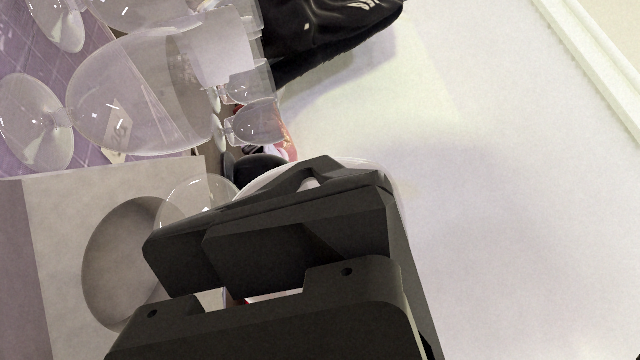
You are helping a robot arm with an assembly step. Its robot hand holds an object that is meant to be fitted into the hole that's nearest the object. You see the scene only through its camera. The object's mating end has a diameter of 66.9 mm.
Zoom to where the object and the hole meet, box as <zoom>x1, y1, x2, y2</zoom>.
<zoom>0, 20, 340, 360</zoom>
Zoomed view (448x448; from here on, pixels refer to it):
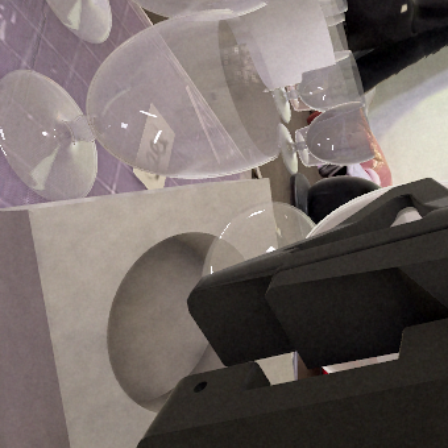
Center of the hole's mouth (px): [194, 321]
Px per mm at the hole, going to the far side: 2.2
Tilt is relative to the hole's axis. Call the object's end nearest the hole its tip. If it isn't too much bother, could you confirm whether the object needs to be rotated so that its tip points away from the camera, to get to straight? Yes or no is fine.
No
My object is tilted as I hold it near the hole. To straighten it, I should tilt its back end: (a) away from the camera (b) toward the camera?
a
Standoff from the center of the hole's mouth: 8 mm
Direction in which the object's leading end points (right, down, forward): [-0.80, 0.01, 0.60]
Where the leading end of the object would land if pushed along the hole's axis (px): [257, 279]
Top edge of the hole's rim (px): [206, 233]
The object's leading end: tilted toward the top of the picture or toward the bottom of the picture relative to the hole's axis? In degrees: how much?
2° up
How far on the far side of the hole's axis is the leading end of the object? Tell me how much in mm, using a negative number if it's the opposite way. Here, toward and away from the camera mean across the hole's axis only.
30
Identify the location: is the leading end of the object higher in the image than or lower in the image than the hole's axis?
Higher
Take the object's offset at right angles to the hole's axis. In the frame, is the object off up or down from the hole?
up
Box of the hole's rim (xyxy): [107, 232, 259, 414]
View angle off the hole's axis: 40°
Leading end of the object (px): [271, 279]
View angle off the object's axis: 38°
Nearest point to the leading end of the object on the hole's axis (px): [209, 322]
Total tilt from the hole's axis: 8°
